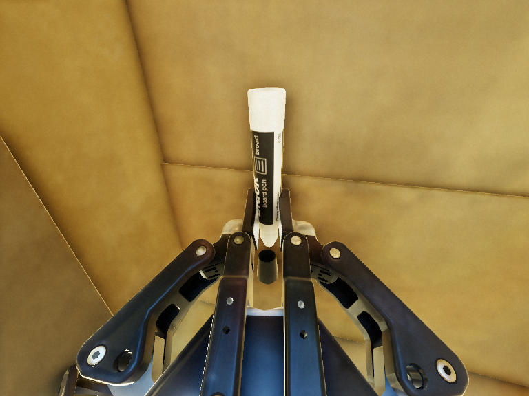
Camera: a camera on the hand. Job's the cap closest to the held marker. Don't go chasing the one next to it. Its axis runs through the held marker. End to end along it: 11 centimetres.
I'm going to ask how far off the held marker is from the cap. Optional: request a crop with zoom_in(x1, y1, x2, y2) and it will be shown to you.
zoom_in(230, 180, 330, 280)
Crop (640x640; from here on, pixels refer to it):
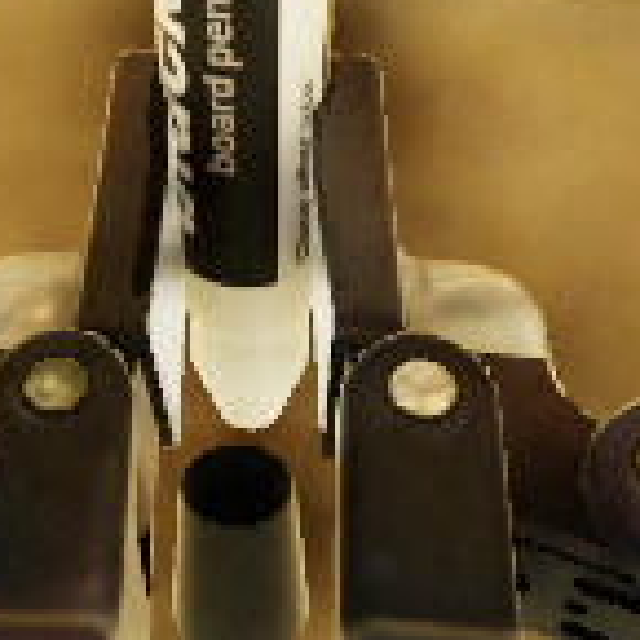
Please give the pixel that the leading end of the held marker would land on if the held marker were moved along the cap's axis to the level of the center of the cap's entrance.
(252, 479)
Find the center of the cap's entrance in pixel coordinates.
(236, 485)
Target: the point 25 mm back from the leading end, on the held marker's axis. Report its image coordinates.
(248, 259)
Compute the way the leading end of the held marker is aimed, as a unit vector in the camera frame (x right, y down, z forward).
[0.03, 0.82, 0.58]
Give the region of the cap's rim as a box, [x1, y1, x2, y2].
[182, 446, 292, 527]
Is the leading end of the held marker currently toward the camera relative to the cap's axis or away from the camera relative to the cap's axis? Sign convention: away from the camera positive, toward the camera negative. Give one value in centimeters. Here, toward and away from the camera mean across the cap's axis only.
0.11
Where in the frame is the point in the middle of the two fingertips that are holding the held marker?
(248, 113)
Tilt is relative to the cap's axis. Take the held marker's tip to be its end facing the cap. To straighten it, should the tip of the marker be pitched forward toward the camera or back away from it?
The tip should be pitched forward toward the camera.
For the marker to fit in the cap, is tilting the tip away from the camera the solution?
No
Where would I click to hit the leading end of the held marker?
(250, 404)
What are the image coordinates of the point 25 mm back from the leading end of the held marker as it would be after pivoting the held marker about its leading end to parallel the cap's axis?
(247, 240)
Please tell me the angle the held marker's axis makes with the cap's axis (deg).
8.1
